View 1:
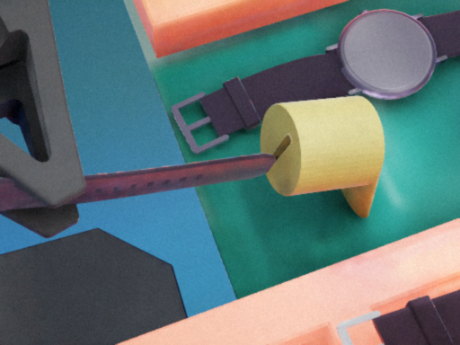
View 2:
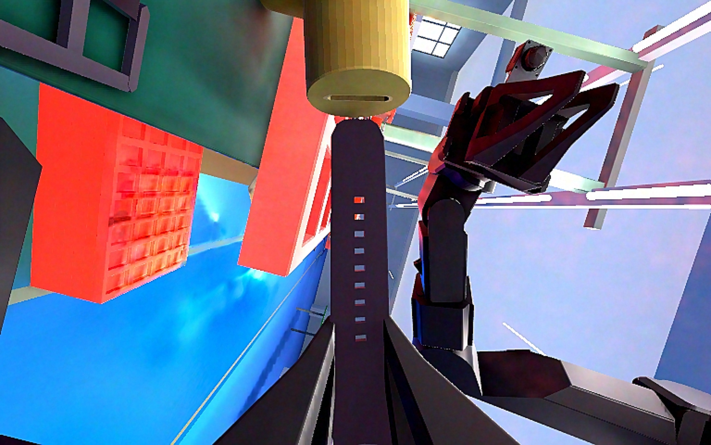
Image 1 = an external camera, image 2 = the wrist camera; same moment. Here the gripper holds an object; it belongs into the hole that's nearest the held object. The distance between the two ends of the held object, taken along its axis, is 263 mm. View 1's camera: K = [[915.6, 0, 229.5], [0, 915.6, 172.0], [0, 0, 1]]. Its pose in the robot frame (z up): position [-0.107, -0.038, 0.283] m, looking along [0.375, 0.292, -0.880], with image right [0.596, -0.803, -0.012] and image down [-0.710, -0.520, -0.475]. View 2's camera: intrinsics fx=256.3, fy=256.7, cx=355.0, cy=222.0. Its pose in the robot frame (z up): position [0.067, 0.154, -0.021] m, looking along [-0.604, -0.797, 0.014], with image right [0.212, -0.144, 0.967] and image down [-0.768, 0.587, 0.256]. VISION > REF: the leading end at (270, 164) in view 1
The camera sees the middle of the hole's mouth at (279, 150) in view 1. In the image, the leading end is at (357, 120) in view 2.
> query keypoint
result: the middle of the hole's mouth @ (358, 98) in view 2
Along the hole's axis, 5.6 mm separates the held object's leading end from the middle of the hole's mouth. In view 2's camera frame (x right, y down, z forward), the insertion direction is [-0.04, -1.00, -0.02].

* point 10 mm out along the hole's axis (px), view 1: (256, 152)
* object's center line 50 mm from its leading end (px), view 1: (147, 176)
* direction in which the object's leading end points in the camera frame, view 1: [0.93, -0.09, 0.37]
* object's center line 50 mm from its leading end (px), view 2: (361, 252)
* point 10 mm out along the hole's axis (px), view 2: (359, 126)
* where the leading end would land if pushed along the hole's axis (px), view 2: (356, 105)
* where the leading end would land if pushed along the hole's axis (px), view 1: (283, 162)
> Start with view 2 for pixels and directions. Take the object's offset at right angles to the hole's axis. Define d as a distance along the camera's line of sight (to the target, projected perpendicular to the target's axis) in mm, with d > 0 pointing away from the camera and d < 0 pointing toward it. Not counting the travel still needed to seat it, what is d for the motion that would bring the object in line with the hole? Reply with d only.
-5.6
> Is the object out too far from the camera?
Yes
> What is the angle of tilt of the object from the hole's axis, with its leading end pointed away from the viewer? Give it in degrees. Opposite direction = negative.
2
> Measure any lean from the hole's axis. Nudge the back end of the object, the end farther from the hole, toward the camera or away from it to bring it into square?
Away from it
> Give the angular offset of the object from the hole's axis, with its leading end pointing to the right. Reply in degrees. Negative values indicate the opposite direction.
0
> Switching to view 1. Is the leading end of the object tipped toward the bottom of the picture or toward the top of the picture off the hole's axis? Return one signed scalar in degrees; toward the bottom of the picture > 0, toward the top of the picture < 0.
1
